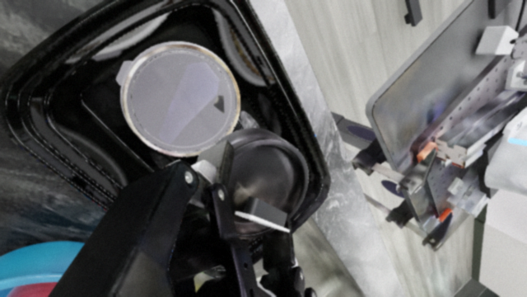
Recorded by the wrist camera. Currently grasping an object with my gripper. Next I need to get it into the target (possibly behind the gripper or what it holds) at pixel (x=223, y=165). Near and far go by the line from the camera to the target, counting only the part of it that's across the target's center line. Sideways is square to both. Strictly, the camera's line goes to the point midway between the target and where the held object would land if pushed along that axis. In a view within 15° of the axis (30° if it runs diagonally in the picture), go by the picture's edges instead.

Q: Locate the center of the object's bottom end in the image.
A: (248, 175)
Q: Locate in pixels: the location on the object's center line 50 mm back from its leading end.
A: (278, 214)
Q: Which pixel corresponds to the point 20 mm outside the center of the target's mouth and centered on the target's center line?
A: (231, 178)
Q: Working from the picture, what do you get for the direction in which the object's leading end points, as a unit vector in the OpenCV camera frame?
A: [-0.41, -0.35, 0.84]
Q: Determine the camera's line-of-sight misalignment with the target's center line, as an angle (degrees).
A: 30 deg
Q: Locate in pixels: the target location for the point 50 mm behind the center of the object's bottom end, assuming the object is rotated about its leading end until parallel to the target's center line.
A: (279, 215)
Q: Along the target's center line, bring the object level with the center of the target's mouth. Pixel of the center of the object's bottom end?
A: (244, 171)
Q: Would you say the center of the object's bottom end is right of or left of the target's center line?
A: right
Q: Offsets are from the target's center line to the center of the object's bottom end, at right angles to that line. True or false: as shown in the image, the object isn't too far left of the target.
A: True
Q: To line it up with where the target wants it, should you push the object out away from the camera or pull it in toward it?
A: Pull in
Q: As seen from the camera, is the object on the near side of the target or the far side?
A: far
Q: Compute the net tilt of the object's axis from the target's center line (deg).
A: 1 deg
